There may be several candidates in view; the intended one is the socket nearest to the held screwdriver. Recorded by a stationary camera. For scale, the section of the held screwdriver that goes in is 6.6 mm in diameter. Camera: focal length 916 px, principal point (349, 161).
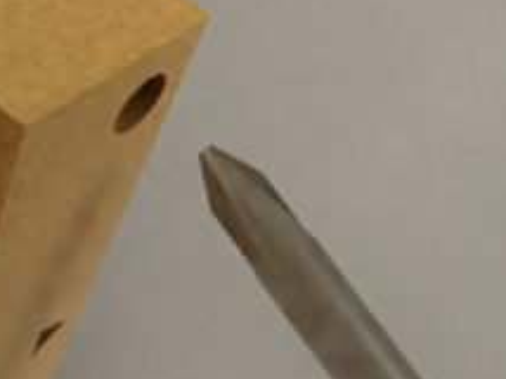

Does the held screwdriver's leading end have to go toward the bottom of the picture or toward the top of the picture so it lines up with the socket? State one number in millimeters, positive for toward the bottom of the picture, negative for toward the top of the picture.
0.4

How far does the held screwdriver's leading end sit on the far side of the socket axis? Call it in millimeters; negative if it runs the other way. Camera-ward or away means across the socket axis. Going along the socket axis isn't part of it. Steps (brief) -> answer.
Leading end at (205, 150), socket at (140, 104)
Gap along the axis ≈ 8.4 mm
Pushed straight in, it lands at (138, 96)
Its miss has a component of 6.1 px to the near side
Scale that way ≈ 3.25 px/mm
Offset = 6.1 / 3.25 = 1.9 mm
Final answer: -1.9

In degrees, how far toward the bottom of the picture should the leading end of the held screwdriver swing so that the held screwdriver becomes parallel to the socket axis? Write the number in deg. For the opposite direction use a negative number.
15

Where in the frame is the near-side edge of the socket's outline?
(130, 96)

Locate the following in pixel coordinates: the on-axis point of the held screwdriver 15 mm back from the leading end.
(300, 277)

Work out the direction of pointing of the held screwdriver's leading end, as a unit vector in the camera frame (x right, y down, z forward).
[-0.61, -0.79, 0.11]

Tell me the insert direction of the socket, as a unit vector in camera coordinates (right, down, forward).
[-0.79, -0.61, 0.10]
